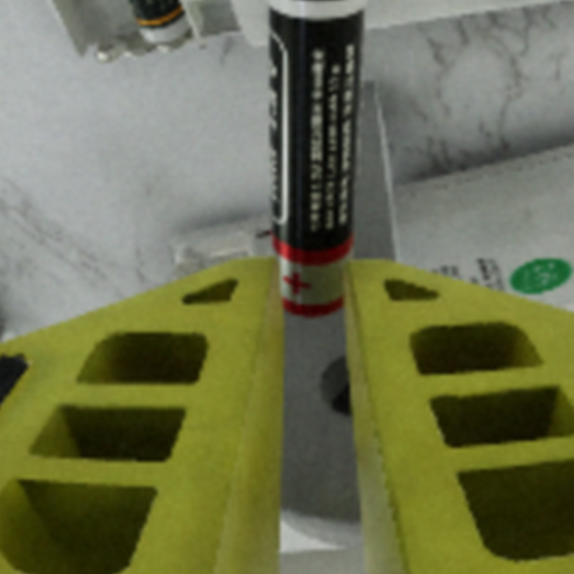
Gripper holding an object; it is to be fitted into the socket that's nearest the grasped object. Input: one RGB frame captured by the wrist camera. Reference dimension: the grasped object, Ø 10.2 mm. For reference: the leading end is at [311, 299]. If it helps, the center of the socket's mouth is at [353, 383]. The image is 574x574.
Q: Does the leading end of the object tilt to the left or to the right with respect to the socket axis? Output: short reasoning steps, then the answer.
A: Leading end at [311, 299]
30 mm back along its center line: [315, 99]
If it were straight, that would be at [251, 148]
The difference has a component of 79.0 px to the right
At about 9.33 px/mm, that's 79.0 / 9.33 = 8.5 mm
Its tail end leans asin(8.5 / 30) = 16° that way, so its leading end points to the left
Final answer: left
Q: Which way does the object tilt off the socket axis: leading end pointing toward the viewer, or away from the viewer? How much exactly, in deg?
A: toward, 11 degrees
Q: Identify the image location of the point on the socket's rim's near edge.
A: [365, 412]
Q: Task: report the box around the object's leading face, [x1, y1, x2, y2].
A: [273, 274, 349, 325]
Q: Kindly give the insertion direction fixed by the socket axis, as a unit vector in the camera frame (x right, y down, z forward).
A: [0.21, 0.69, 0.69]
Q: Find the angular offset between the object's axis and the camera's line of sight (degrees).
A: 47 degrees
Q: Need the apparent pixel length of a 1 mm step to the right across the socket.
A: 6.2
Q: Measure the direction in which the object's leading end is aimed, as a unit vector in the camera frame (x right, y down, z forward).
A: [-0.01, 0.87, 0.50]
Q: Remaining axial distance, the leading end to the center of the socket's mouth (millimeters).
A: 28.2 mm
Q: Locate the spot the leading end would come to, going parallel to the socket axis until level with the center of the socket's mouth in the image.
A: [347, 388]
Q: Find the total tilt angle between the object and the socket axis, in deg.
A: 20 degrees
